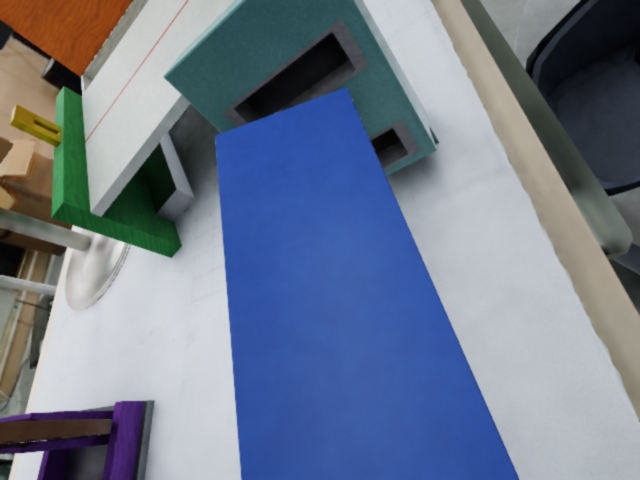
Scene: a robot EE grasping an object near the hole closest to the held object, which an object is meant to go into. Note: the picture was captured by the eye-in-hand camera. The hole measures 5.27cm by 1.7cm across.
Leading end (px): x=285, y=126
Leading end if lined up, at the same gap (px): x=285, y=125
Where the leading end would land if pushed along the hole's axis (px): x=291, y=90
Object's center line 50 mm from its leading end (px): x=313, y=235
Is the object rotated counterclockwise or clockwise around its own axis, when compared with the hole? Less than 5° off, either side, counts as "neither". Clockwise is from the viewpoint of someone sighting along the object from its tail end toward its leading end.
Clockwise
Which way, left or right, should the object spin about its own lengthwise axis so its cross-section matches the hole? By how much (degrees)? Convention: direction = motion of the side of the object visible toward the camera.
Left, 21°
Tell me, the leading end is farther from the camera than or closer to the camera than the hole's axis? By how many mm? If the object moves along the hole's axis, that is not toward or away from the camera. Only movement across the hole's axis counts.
Farther, 0.3 mm
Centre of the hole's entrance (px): x=292, y=90
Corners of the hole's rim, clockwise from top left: x=233, y=108, x=332, y=31, x=356, y=69, x=260, y=136
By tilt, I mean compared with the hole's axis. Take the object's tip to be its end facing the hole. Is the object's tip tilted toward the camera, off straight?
Yes.
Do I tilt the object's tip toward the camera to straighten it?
No.
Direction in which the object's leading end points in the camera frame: [-0.21, -0.81, 0.55]
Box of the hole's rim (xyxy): [233, 31, 356, 136]
